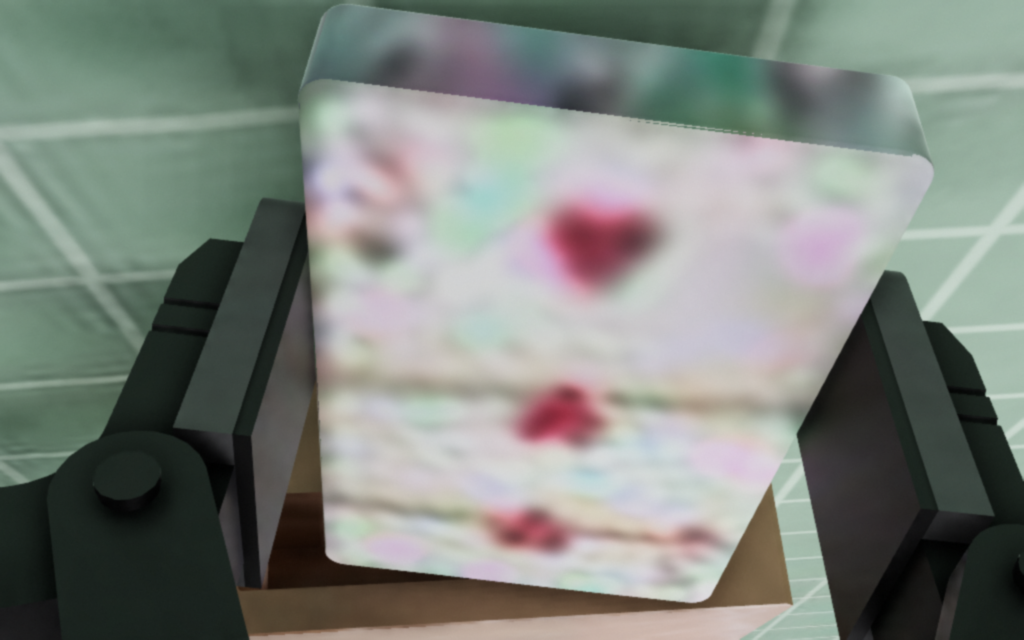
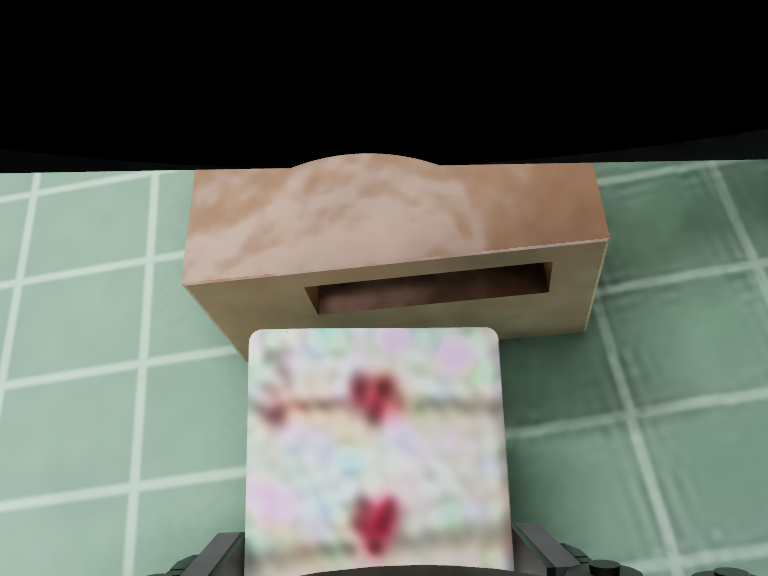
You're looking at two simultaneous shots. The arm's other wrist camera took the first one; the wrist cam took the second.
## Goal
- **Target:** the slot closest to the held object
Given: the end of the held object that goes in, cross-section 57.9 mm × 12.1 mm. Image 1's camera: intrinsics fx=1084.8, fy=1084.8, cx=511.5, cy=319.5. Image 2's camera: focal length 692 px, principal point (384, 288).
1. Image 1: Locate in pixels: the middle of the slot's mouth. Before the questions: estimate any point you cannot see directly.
(428, 533)
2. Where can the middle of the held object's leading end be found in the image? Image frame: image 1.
(520, 549)
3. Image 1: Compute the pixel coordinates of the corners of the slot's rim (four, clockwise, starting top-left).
(241, 495), (605, 479), (615, 571), (237, 591)
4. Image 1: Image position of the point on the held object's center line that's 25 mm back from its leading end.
(541, 460)
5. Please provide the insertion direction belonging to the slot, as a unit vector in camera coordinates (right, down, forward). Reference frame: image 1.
[-0.08, 0.43, 0.90]
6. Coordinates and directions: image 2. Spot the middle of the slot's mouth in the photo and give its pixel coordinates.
(428, 289)
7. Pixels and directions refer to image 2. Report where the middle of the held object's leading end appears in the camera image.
(372, 331)
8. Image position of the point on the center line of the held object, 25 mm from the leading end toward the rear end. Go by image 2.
(375, 437)
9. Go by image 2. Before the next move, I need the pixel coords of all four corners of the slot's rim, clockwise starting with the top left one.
(303, 287), (552, 261), (548, 292), (318, 315)
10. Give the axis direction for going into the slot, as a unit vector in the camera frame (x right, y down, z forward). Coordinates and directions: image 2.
[-0.04, -0.87, 0.49]
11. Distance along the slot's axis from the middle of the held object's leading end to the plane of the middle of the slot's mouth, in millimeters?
14 mm
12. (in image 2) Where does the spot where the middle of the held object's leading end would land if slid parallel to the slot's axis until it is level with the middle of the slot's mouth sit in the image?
(371, 282)
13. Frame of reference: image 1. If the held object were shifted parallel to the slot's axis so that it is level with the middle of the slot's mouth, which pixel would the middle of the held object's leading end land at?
(513, 569)
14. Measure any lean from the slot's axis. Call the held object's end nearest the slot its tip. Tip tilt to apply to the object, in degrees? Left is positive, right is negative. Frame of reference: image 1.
-2°
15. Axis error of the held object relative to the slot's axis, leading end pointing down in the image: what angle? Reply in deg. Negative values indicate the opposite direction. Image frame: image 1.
15
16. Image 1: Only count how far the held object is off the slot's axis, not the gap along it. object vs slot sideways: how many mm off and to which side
14 mm, right
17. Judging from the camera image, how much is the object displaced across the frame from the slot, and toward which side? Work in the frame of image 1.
14 mm toward the right
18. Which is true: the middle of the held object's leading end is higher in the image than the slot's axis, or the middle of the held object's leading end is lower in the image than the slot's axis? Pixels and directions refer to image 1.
Lower
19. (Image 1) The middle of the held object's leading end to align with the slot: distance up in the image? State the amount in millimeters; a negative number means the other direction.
6
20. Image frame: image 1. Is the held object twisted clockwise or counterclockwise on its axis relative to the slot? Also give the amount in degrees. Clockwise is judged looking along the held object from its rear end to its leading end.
9 degrees clockwise
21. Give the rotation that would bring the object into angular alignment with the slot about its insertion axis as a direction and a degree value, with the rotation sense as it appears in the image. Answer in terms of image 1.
anticlockwise 9 deg
